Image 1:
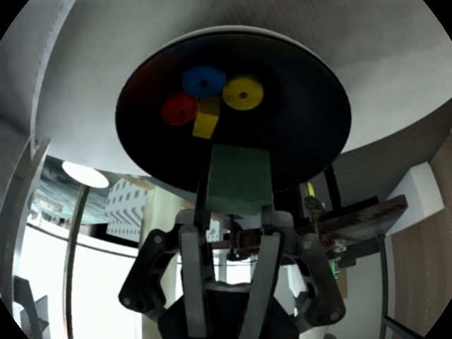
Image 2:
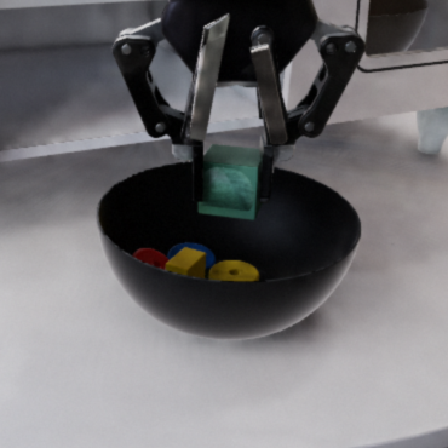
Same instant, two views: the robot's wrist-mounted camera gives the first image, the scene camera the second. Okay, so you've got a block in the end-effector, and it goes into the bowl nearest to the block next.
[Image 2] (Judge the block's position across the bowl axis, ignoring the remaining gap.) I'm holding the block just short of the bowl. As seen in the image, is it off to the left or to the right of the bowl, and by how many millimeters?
To the right, 3 mm
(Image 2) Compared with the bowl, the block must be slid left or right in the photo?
Left
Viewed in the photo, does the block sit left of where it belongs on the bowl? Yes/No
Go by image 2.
No
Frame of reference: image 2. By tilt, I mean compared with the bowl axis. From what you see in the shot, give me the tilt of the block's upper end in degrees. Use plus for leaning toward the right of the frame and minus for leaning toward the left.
-2°
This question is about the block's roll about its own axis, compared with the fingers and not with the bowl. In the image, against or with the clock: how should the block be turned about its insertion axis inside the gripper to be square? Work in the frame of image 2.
against the clock
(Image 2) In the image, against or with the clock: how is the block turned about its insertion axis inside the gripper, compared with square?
with the clock
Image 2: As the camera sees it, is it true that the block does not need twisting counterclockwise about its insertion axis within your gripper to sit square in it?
No
